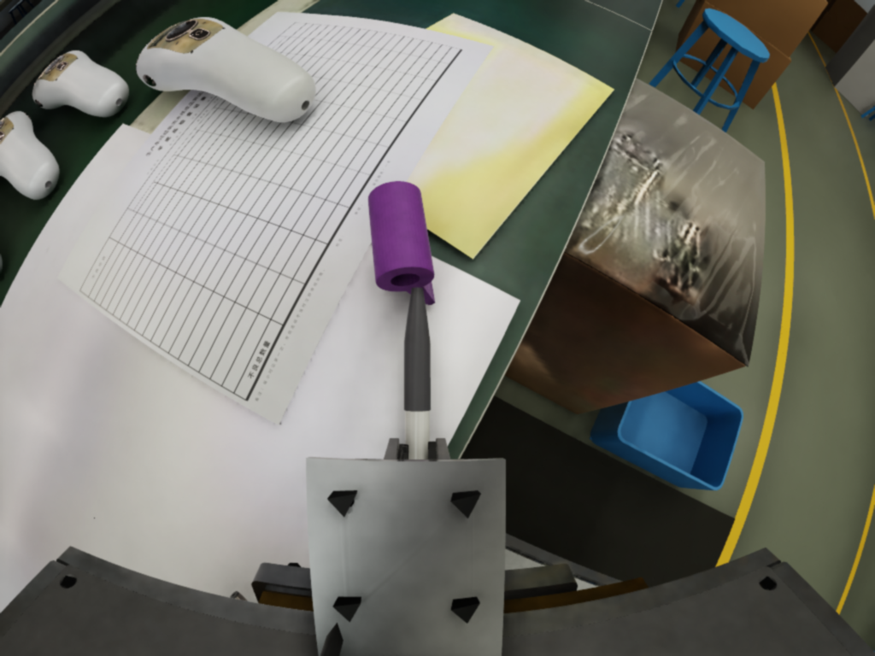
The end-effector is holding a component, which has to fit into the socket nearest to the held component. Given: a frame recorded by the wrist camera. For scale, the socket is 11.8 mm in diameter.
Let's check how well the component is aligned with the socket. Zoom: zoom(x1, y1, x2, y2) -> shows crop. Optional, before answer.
zoom(370, 260, 510, 400)
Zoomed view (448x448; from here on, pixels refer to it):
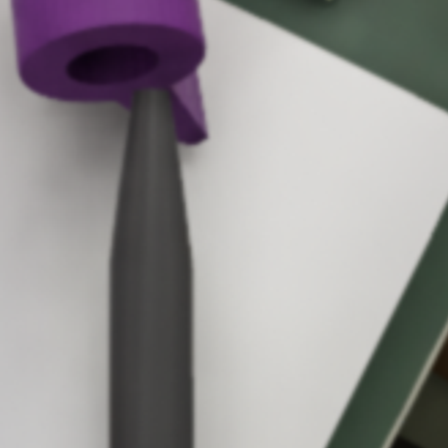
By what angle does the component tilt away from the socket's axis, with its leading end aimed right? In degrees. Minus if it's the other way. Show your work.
Leading end at (151, 89)
30 mm back along its center line: (150, 328)
If it were straight, that would be at (185, 320)
The difference has a component of 35.0 px left
At about 8.2 px/mm, that's 35.0 / 8.2 = 4.3 mm
Its rear end leans asin(4.3 / 30) = 8° that way, so its leading end points right
Final answer: 8
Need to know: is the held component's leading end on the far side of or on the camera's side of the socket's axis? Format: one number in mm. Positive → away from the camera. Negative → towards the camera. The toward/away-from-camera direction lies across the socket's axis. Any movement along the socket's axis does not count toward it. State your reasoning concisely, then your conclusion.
Leading end at (151, 89), socket at (112, 65)
Gap along the axis ≈ 3.1 mm
Pushed straight in, it lands at (147, 67)
Its miss has a component of 6.9 px away from the camera
Scale that way ≈ 3.18 px/mm
Offset = 6.9 / 3.18 = 2.2 mm
Final answer: 2.2
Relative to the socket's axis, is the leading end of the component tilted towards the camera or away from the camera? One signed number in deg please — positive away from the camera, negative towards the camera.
-12
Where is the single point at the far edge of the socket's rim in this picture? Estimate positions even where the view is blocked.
(115, 83)
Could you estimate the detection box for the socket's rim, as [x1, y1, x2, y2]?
[66, 44, 159, 84]
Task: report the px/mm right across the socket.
8.0
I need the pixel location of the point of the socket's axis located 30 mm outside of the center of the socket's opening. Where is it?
(144, 295)
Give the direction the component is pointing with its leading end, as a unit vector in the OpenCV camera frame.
[0.00, -1.00, 0.08]
